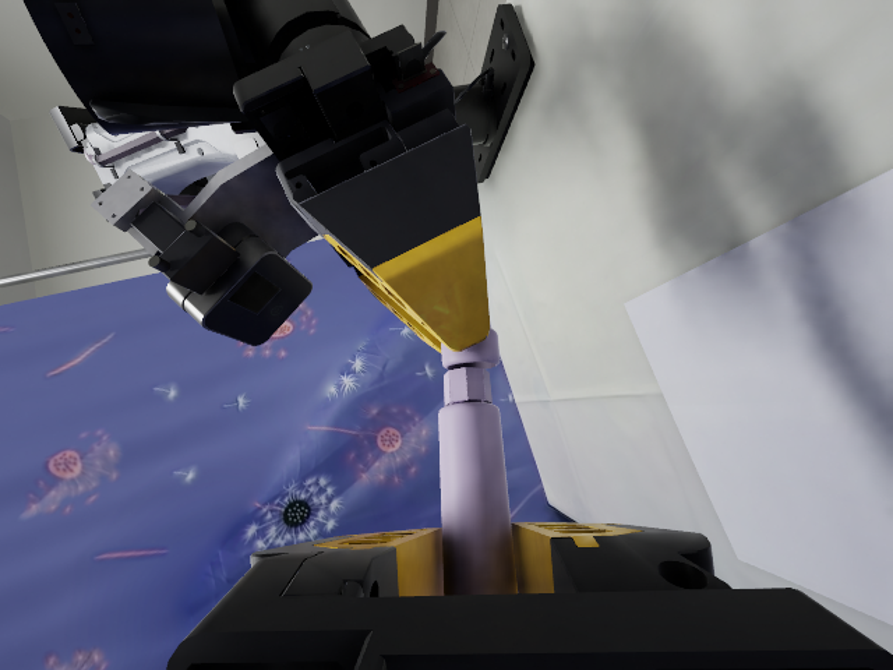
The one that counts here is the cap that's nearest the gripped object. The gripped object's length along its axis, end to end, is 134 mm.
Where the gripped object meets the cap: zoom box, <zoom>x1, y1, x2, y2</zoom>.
<zoom>320, 310, 560, 550</zoom>
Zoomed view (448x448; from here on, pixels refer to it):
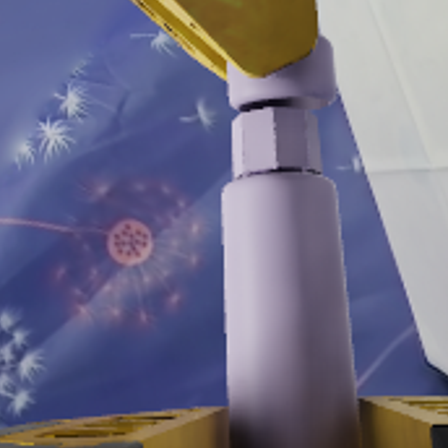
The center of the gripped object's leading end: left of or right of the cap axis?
left
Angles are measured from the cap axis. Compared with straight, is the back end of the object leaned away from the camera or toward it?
Toward the camera
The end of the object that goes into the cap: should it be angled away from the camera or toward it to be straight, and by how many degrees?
Toward the camera, 8°
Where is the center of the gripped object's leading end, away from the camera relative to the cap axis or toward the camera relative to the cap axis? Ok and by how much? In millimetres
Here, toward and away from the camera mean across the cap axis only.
Can't tell exactly from this view: probably between 10 mm toward and 3 mm away. A closer look or another angle would help.
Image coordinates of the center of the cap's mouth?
(283, 105)
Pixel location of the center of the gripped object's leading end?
(274, 120)
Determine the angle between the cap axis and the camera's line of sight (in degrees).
80°
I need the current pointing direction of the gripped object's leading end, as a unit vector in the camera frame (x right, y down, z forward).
[-0.04, -0.92, 0.40]
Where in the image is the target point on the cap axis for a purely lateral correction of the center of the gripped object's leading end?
(284, 119)
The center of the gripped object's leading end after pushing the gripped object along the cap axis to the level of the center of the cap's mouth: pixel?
(273, 106)
